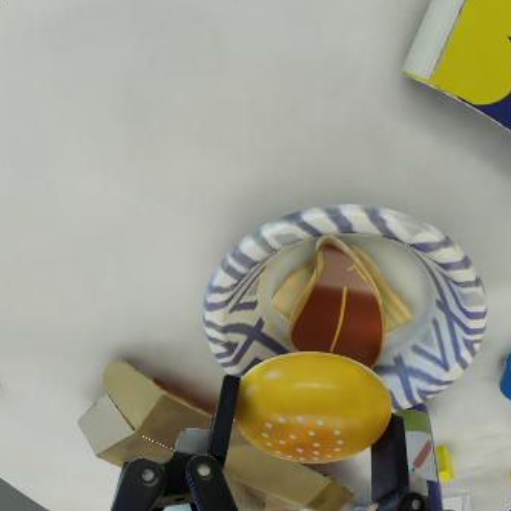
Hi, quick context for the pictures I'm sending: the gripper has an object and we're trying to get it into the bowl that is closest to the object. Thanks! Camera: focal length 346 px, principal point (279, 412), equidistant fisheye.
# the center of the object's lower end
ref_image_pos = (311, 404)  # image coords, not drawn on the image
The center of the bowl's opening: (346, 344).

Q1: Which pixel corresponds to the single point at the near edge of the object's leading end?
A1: (307, 349)
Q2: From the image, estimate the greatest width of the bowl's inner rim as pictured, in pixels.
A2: 248
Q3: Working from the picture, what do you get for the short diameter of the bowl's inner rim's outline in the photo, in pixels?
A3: 177
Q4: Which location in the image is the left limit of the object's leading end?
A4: (237, 404)
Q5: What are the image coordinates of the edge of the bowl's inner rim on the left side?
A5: (224, 347)
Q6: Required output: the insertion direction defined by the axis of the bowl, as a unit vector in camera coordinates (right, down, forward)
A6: [0.08, -0.84, 0.53]
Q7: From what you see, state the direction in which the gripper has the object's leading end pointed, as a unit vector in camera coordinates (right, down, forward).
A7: [0.08, -0.82, 0.57]
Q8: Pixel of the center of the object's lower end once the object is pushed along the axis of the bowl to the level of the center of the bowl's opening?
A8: (313, 345)
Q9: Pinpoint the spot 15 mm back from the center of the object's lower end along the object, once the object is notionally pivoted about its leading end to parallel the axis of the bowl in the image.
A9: (310, 432)
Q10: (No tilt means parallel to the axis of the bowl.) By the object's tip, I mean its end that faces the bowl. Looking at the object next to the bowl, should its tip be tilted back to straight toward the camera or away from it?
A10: Its tip should be tilted back toward the camera.
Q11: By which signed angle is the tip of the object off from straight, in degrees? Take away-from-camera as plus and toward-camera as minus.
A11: +2°
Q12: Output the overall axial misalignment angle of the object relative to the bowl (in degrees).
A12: 2
